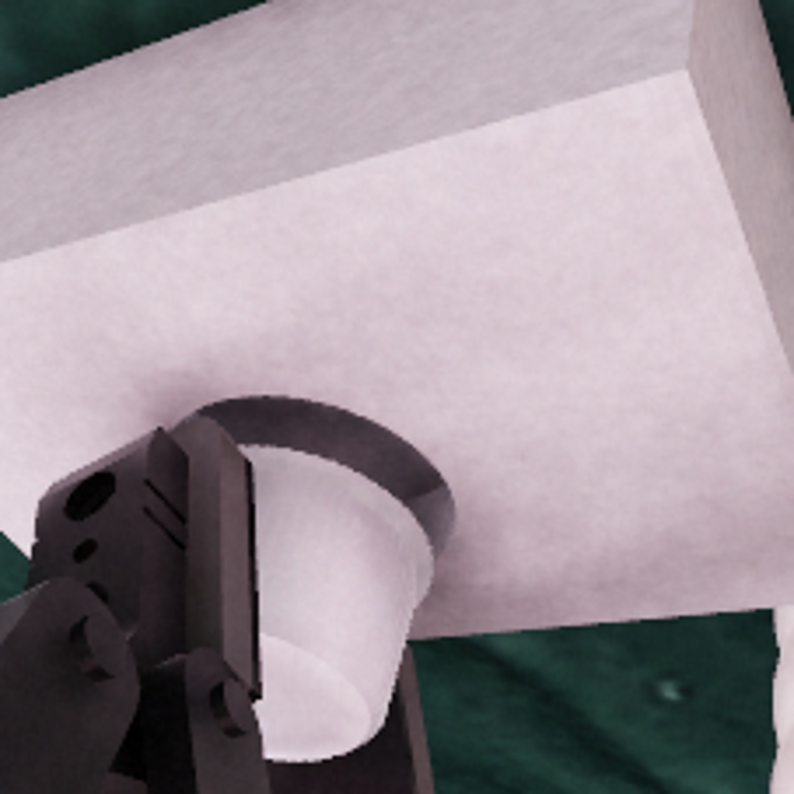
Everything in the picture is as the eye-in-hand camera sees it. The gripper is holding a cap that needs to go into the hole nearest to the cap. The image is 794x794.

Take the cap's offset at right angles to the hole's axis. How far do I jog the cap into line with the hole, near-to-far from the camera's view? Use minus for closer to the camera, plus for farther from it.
-5.7 mm

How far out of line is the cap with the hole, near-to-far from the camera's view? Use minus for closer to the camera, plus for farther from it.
+5.7 mm

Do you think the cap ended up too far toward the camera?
No
